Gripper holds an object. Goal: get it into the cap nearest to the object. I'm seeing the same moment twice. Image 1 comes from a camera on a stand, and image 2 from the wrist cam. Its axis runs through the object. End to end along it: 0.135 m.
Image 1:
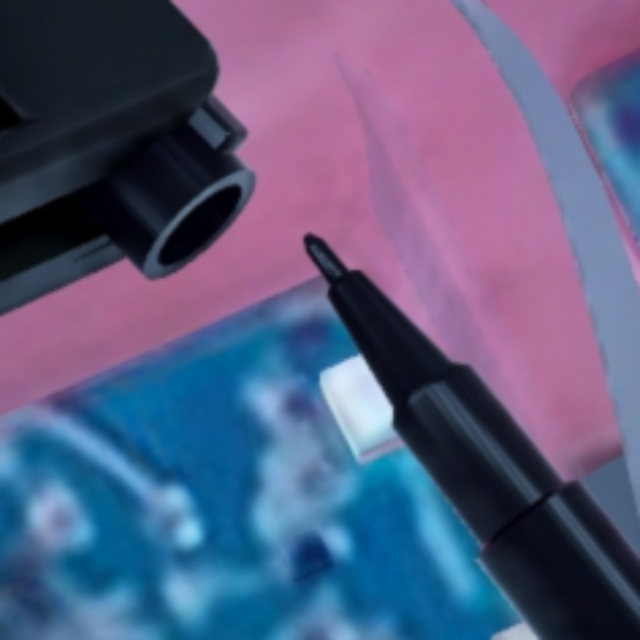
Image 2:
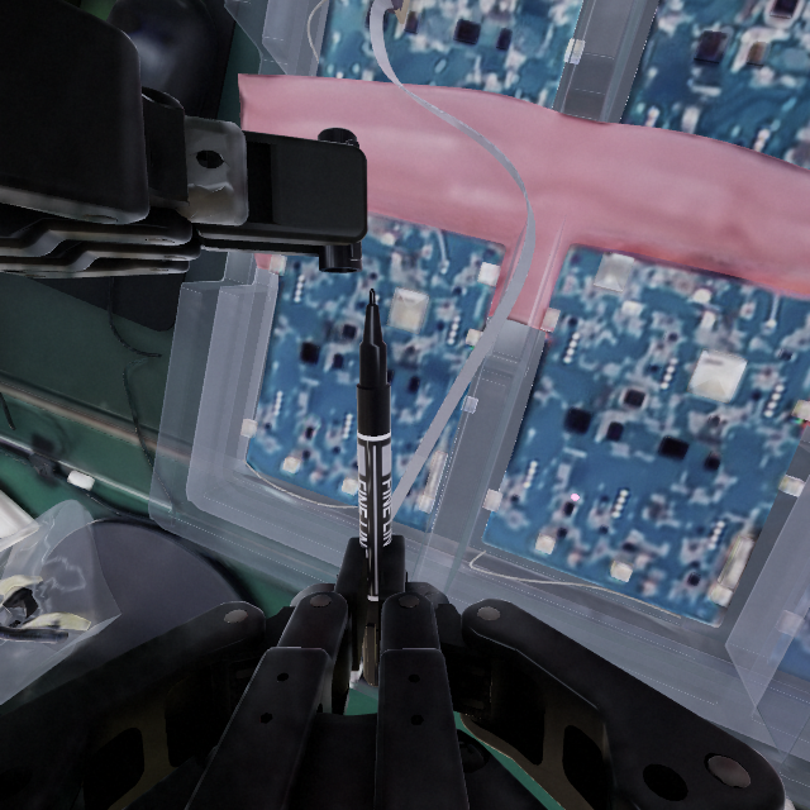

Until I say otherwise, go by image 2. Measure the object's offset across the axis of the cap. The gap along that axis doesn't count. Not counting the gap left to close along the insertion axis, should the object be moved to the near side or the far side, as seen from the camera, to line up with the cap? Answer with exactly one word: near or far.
near

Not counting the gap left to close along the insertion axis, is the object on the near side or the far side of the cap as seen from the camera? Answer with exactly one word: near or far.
far

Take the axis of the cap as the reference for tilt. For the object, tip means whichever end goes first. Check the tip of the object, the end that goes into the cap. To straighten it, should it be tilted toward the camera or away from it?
Away from it

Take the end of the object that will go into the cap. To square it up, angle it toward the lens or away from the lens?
Away from the lens

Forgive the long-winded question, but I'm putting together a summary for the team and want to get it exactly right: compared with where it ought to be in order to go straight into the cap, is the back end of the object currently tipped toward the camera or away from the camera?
Away

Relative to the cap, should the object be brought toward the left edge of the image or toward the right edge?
It should be brought toward the left edge.

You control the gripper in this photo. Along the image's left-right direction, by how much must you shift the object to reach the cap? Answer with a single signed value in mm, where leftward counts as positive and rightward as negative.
+8.0 mm

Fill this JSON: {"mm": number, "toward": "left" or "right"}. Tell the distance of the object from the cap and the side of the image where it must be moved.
{"mm": 8.0, "toward": "left"}
